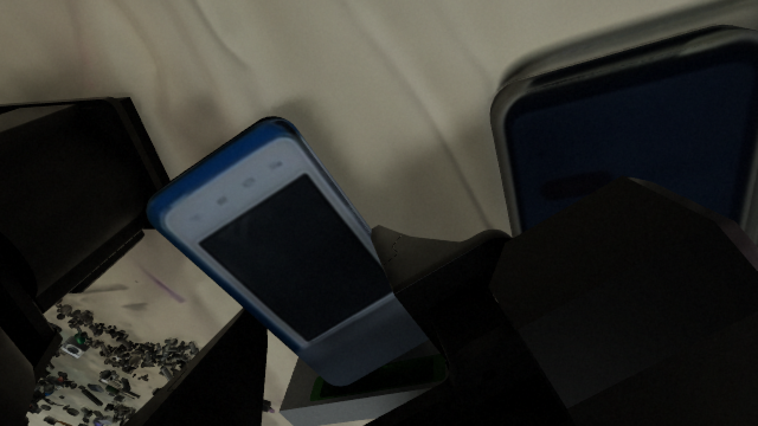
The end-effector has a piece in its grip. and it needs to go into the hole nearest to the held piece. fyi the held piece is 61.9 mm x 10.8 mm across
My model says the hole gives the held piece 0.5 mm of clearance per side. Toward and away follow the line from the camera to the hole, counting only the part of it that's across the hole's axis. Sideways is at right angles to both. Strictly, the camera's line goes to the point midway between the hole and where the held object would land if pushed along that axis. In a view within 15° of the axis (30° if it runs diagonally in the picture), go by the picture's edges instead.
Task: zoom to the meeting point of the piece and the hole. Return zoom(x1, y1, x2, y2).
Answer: zoom(140, 16, 550, 426)
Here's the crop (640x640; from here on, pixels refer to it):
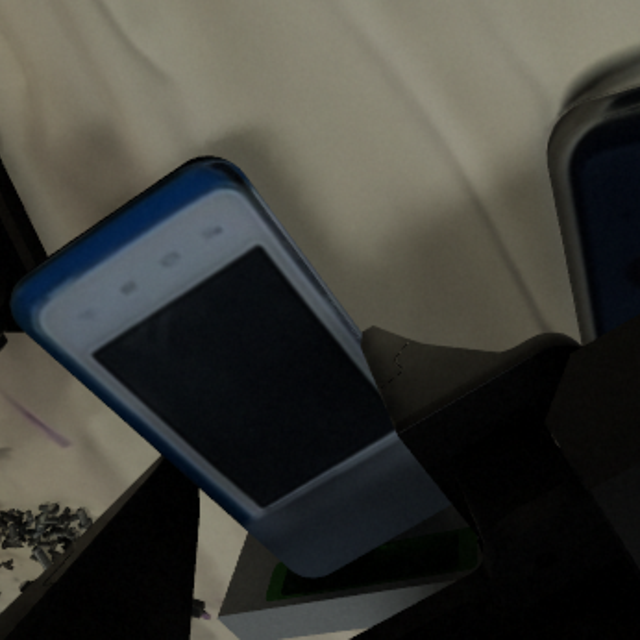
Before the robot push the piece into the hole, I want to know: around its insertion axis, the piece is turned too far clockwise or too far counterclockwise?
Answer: Too far counterclockwise
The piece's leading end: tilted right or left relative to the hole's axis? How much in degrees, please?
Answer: right, 5 degrees
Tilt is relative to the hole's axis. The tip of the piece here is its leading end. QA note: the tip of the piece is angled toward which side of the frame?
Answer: Right
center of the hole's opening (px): [366, 565]
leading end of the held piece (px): [387, 529]
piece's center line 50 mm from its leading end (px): [298, 431]
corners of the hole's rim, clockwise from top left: [288, 563], [458, 532], [458, 567], [279, 596]
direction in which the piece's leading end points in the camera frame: [0.51, 0.73, 0.45]
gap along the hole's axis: 4.7 mm
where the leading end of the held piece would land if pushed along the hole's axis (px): [393, 537]
